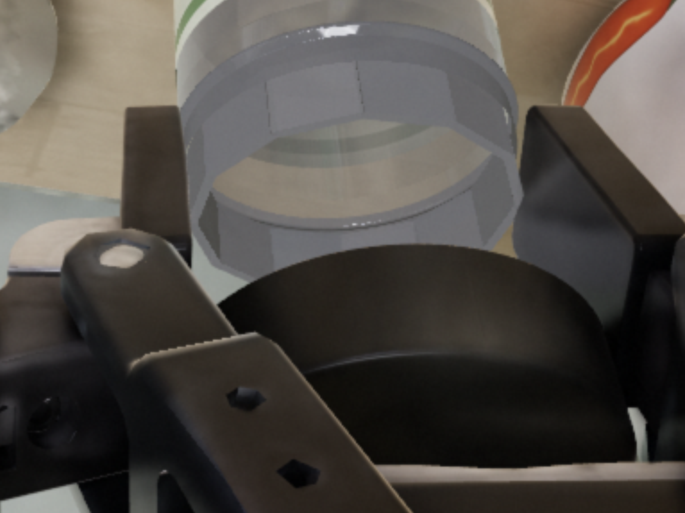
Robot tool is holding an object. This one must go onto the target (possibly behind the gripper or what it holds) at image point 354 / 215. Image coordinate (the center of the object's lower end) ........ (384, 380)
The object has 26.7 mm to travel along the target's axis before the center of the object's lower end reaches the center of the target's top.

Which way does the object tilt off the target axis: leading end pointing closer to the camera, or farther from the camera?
Farther
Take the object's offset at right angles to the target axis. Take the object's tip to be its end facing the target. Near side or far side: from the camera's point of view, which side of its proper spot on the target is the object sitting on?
Near side
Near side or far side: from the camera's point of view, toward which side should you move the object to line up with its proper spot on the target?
Far side
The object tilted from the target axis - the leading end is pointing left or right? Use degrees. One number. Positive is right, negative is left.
-2
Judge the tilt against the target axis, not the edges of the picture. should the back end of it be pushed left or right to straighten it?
left
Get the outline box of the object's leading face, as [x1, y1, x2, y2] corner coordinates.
[167, 241, 606, 491]
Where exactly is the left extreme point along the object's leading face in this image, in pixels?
(170, 409)
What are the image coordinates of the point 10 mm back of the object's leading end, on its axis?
(398, 458)
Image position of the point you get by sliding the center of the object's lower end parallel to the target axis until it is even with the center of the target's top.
(356, 190)
